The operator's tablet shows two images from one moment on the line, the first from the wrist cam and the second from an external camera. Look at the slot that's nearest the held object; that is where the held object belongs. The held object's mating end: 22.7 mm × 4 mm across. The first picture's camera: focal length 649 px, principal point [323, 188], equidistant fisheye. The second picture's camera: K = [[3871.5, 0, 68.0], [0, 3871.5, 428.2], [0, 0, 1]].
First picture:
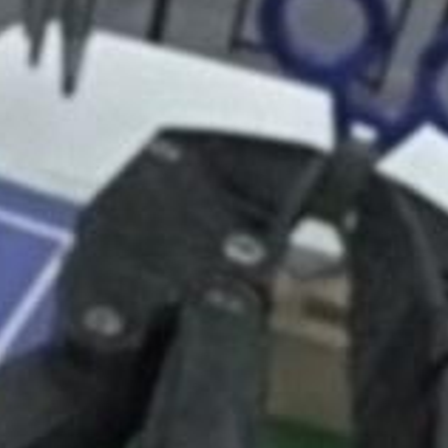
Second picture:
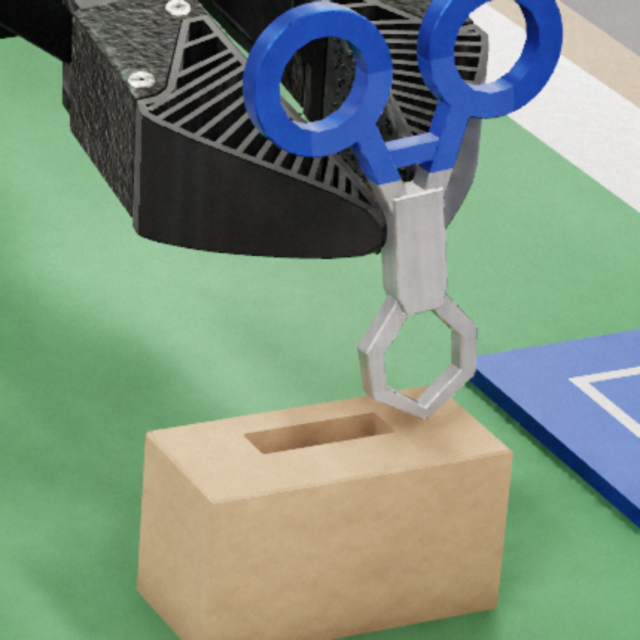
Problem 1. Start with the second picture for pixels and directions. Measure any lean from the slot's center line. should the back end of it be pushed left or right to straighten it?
right
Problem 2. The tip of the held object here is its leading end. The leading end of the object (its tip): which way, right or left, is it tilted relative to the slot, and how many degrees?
Right, 7.1°
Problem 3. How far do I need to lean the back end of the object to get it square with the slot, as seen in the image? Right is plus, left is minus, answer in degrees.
7.1°
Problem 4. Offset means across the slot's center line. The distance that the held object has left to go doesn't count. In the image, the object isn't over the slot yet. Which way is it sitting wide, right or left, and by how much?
Right, 18.3 mm
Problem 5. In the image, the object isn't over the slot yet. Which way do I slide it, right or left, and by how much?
Left, 18.3 mm
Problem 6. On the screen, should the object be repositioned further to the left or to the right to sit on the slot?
It should be repositioned further to the left.
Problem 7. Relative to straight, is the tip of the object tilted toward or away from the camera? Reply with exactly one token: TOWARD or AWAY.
TOWARD
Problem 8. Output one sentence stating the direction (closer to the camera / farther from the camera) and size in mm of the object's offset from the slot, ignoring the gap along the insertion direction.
The object is 3.0 mm farther from the camera.
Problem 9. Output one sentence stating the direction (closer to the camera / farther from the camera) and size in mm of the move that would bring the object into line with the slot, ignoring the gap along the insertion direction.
Move it 3.0 mm closer to the camera.
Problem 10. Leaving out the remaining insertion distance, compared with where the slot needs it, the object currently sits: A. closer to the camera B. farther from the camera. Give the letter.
B
